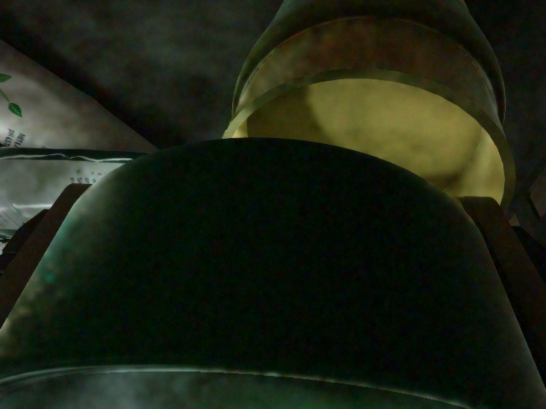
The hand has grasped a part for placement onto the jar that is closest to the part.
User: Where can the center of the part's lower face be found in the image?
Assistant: (270, 302)

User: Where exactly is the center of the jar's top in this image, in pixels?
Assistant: (348, 202)

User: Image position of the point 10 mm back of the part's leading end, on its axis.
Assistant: (265, 360)

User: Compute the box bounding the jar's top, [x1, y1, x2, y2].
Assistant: [215, 66, 517, 278]

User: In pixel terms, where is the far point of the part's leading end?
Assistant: (269, 372)

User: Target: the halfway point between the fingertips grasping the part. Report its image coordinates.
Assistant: (276, 219)

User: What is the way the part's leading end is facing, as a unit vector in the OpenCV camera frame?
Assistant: [0.06, -0.71, 0.70]

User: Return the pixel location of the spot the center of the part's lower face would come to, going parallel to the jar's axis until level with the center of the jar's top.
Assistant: (295, 193)

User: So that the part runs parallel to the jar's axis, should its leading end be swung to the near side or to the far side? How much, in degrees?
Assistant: 3° to the near side

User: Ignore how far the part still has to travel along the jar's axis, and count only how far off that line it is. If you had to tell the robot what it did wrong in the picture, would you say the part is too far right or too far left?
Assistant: I'd say it's too far left.

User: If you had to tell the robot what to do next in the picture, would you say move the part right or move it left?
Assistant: I'd say move it right.

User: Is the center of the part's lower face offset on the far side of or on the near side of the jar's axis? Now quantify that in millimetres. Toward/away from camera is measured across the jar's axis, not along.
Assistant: 0.2 mm to the near side

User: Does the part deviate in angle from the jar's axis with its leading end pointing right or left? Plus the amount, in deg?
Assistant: 9° left

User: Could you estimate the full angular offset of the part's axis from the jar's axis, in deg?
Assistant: 9
